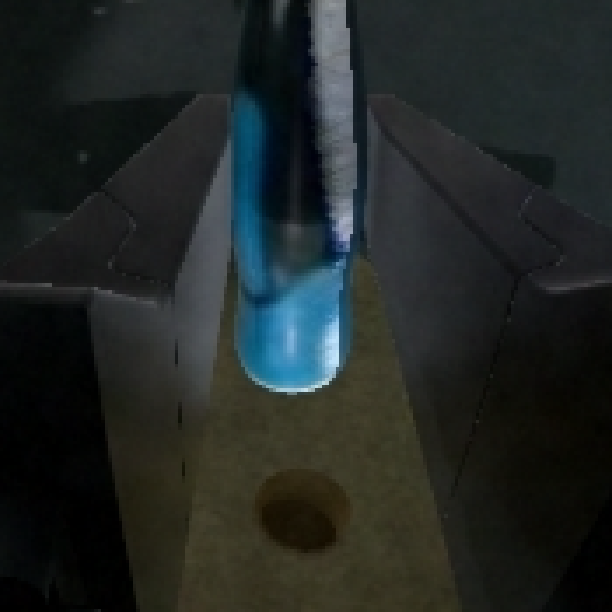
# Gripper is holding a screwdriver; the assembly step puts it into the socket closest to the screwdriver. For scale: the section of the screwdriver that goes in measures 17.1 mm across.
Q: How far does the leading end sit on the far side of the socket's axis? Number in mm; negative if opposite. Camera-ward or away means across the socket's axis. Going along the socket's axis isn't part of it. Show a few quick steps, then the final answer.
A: Leading end at (291, 368), socket at (302, 509)
Gap along the axis ≈ 34.3 mm
Pushed straight in, it lands at (262, 478)
Its miss has a component of 18.5 px away from the camera
Scale that way ≈ 4.62 px/mm
Offset = 18.5 / 4.62 = 4.0 mm
=> 4.0

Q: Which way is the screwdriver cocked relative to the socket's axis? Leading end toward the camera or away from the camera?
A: toward

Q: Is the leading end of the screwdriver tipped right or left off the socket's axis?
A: right

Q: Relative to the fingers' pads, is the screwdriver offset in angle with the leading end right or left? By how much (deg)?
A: right, 1°
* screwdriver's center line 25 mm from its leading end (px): (297, 228)
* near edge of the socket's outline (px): (290, 550)
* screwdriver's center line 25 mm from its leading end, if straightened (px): (320, 254)
